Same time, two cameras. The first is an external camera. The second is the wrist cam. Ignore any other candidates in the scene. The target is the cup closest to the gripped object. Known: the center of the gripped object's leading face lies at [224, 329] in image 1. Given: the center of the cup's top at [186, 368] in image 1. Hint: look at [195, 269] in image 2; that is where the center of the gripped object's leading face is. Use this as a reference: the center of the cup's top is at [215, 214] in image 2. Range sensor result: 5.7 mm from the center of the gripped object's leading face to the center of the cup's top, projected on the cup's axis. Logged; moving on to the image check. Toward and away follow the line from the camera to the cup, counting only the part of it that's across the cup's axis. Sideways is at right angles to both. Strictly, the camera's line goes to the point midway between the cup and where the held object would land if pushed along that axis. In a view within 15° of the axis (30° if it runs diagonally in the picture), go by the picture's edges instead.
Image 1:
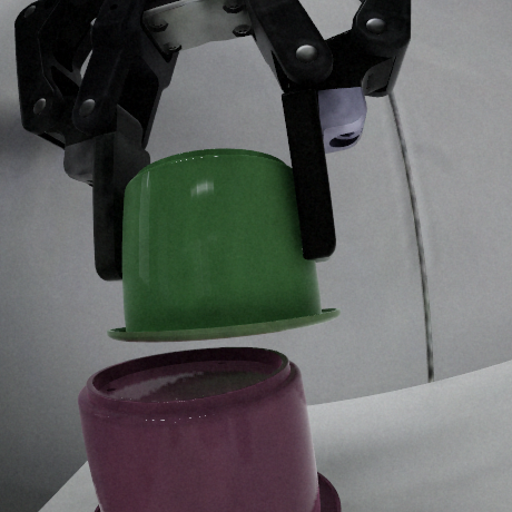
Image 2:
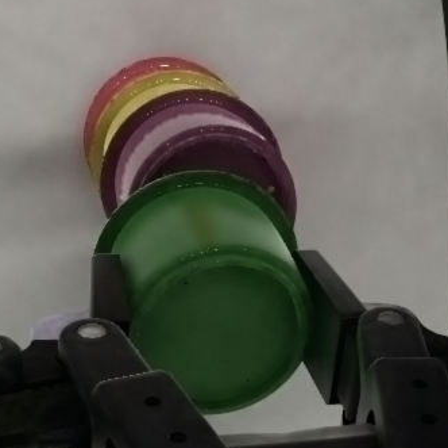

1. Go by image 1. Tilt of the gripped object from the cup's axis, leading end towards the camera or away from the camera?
Towards
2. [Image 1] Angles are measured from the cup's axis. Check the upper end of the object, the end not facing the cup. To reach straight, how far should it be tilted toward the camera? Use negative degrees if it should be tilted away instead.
5°
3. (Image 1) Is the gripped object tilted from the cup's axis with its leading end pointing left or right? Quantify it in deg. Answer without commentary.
1° left
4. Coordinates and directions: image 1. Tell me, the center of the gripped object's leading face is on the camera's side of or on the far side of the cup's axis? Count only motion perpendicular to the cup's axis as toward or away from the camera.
Far side
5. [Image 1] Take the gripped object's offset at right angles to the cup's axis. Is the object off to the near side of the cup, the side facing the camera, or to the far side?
far
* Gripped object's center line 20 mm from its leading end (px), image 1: [216, 246]
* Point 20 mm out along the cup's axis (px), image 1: [174, 273]
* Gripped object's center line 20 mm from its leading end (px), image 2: [208, 305]
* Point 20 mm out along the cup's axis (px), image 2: [230, 237]
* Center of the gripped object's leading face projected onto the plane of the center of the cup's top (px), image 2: [192, 261]
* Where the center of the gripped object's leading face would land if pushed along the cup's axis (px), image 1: [227, 353]
